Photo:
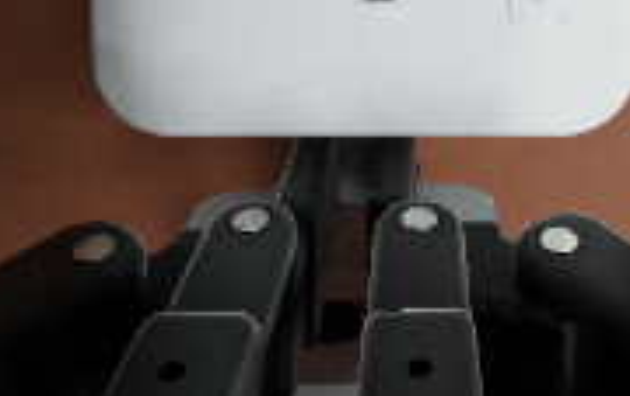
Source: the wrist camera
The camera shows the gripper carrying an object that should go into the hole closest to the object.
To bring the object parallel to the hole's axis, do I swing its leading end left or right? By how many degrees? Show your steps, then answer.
Leading end at (360, 190)
30 mm back along its center line: (360, 31)
If it were straight, that would be at (363, 30)
The difference has a component of 2.9 px left
At about 5.7 px/mm, that's 2.9 / 5.7 = 0.5 mm
Its tail end leans asin(0.5 / 30) = 1° that way, so its leading end points right
Answer: Left, 1 deg
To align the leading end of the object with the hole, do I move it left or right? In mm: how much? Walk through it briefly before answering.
Leading end at (360, 190), hole at (332, 321)
Gap along the axis ≈ 21.3 mm
Pushed straight in, it lands at (357, 300)
Its miss has a component of 25.0 px right
Scale that way ≈ 5.62 px/mm
Offset = 25.0 / 5.62 = 4.4 mm
Answer: Left, 4.4 mm
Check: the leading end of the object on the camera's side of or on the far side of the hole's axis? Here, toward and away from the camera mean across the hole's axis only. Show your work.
Leading end at (360, 190), hole at (332, 321)
Gap along the axis ≈ 21.3 mm
Pushed straight in, it lands at (357, 300)
Its miss has a component of 19.1 px away from the camera
Scale that way ≈ 4.21 px/mm
Offset = 19.1 / 4.21 = 4.5 mm
Answer: Far side
